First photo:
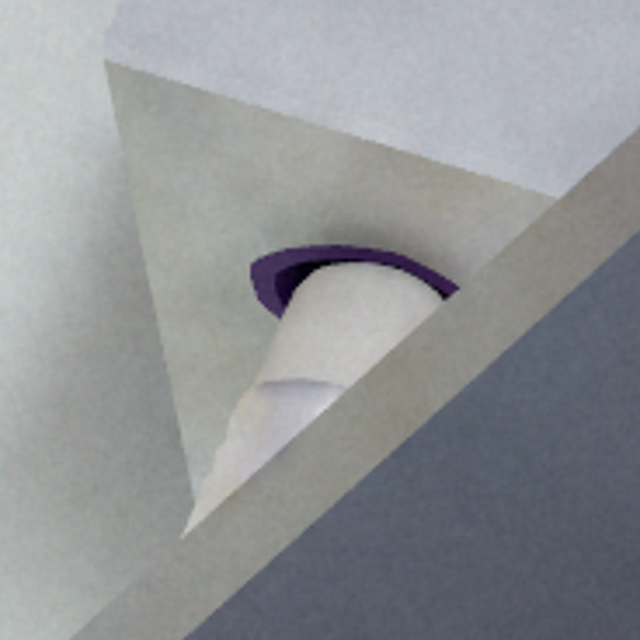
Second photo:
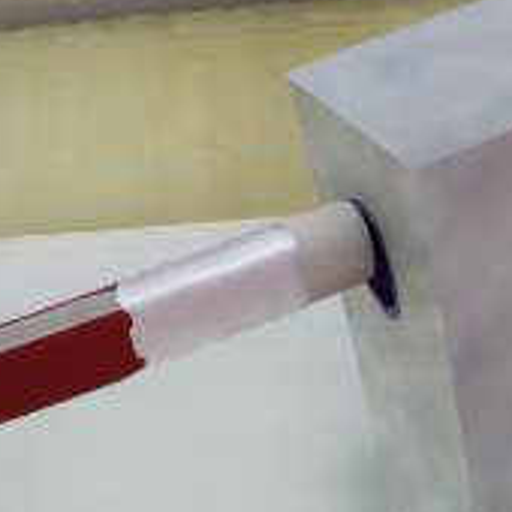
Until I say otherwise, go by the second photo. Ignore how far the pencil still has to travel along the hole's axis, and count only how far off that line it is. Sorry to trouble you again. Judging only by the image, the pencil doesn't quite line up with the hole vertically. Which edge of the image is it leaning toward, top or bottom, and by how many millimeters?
Top, 1.8 mm
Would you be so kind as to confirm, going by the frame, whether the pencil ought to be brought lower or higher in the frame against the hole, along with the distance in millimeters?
Lower, 1.8 mm
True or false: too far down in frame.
False
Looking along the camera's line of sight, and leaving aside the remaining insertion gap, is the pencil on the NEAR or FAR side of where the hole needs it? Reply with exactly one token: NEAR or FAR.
NEAR
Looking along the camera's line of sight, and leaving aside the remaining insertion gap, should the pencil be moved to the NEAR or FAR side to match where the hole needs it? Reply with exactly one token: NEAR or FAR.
FAR
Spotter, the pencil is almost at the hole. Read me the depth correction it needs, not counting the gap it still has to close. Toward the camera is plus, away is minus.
-1.9 mm
